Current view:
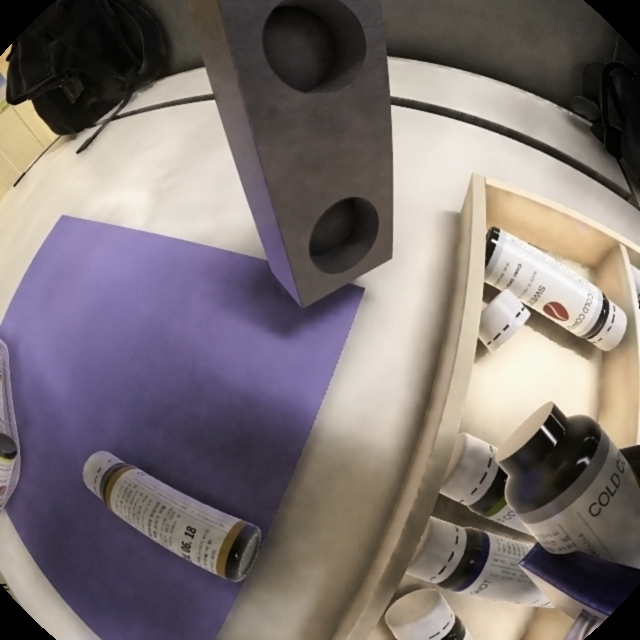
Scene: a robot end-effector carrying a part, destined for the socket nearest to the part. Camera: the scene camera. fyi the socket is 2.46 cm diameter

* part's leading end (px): (524, 431)
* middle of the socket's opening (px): (346, 237)
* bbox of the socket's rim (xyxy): [308, 197, 378, 273]
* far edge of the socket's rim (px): (366, 254)
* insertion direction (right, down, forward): [-0.53, -0.61, 0.59]
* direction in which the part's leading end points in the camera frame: [-0.56, -0.64, 0.53]
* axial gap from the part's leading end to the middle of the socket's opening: 65.8 mm
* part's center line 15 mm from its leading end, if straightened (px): (567, 481)
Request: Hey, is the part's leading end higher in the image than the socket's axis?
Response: no
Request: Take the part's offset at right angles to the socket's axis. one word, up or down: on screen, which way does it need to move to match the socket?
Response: up
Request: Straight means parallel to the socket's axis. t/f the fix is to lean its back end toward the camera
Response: true
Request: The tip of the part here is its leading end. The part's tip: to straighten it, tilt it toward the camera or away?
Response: Away, by 4°.
